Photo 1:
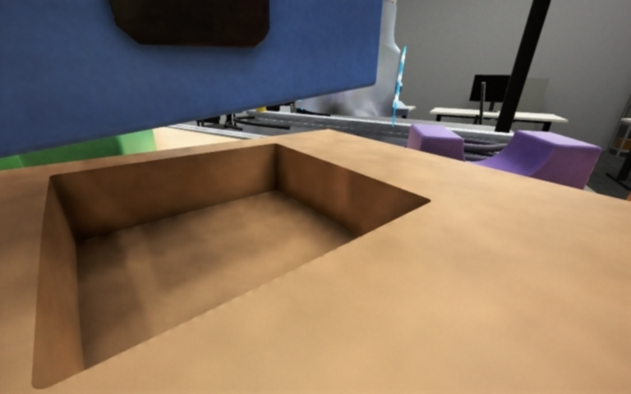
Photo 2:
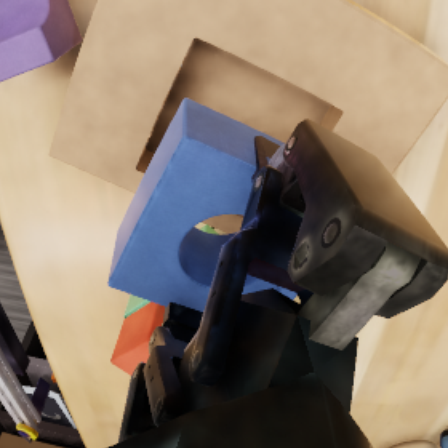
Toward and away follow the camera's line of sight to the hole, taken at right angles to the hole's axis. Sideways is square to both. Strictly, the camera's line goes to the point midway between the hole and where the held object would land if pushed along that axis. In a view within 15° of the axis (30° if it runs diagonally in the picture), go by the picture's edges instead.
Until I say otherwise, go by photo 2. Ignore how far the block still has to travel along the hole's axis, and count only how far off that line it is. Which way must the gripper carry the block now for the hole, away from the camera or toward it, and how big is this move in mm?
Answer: Toward the camera, 18 mm.

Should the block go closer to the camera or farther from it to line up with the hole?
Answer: Closer

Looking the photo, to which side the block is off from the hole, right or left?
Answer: Left

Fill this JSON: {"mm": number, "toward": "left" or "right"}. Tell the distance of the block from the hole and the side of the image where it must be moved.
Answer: {"mm": 1, "toward": "right"}

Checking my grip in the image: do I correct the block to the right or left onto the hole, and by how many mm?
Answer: Right, 1 mm

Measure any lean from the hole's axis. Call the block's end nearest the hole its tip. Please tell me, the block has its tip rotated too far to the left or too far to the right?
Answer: Too far to the left.

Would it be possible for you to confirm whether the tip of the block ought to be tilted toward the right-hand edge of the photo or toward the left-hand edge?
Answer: It ought to be tilted toward the right-hand edge.

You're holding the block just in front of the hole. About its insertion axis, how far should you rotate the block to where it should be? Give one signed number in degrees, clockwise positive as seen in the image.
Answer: -2.6°

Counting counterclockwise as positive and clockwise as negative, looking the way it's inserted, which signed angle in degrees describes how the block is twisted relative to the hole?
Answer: -2.6°

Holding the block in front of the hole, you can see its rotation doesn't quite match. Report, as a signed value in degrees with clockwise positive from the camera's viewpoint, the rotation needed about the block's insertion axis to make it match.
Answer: -2.6 degrees
